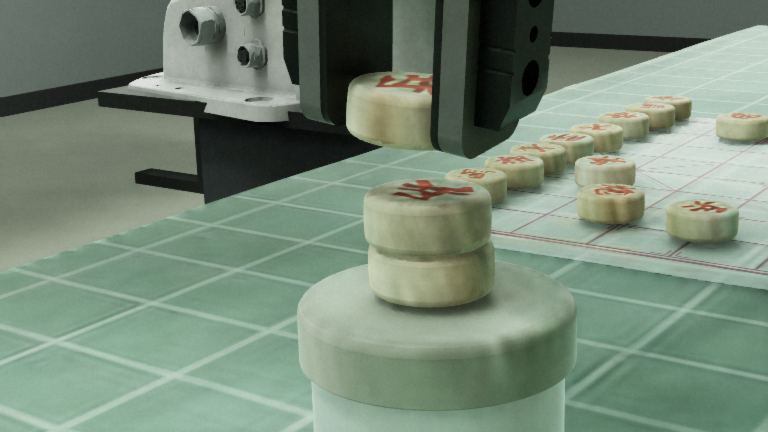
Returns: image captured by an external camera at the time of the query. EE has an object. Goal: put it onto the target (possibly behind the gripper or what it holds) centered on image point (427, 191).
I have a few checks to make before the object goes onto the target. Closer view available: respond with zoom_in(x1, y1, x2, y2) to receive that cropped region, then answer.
zoom_in(260, 0, 530, 270)
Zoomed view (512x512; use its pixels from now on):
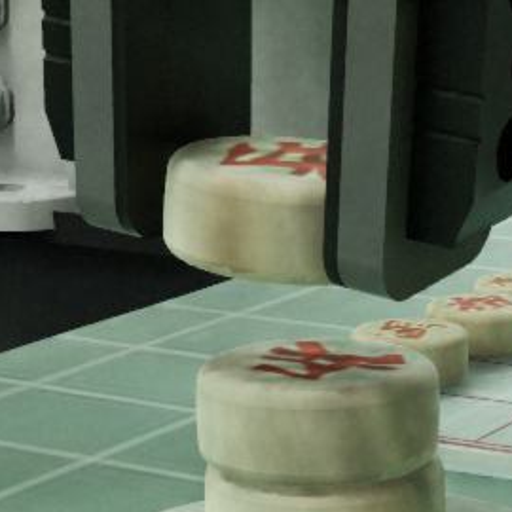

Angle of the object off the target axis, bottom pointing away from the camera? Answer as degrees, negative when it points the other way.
4

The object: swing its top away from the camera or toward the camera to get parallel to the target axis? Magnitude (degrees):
away, 4°

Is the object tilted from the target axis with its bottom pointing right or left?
left

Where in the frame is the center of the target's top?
(316, 362)

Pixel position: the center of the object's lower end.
(284, 255)

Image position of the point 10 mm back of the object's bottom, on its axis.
(292, 159)

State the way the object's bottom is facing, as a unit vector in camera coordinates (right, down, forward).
[-0.07, 0.94, 0.32]

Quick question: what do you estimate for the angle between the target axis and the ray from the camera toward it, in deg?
76°

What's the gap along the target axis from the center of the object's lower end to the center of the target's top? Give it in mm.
11.3 mm

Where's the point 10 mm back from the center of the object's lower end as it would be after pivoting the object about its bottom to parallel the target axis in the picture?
(282, 158)

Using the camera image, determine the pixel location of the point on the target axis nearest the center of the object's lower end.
(314, 255)

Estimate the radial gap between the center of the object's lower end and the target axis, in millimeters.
3.1 mm
